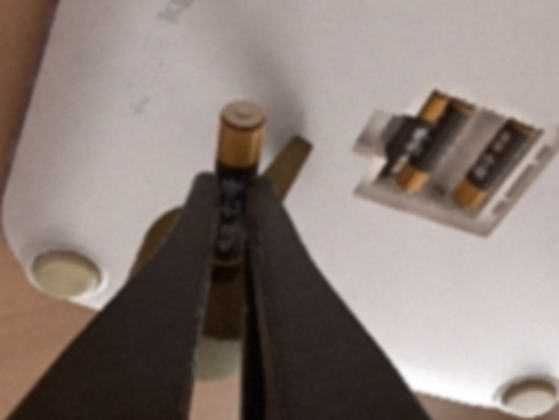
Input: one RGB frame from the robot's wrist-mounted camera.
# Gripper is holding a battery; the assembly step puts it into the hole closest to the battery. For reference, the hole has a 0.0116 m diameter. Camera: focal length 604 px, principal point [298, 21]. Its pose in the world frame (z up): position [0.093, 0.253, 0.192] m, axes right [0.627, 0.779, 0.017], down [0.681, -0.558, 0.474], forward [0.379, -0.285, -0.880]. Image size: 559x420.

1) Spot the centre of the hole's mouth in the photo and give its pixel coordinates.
[219, 263]

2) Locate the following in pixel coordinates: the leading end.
[225, 251]

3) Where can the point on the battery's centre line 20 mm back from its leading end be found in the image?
[233, 192]

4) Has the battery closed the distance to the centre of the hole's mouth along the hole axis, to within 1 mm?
No

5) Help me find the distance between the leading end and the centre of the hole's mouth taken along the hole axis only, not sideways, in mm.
5.0

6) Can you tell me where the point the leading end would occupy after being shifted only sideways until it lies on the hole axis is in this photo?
[226, 250]

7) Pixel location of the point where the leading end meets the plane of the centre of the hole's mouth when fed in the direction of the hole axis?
[218, 263]

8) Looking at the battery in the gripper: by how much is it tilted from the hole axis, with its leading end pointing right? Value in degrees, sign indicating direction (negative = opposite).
14

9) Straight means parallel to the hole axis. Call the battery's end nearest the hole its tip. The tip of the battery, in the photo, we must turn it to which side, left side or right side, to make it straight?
left

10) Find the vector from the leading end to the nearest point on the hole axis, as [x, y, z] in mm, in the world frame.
[0.1, 0.1, -0.2]

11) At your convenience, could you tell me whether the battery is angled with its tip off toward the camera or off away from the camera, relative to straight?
Away

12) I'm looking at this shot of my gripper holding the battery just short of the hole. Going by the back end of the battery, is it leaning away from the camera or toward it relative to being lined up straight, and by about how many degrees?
Toward the camera, 5°

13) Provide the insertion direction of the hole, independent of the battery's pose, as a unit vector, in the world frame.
[0.47, -0.88, 0.00]
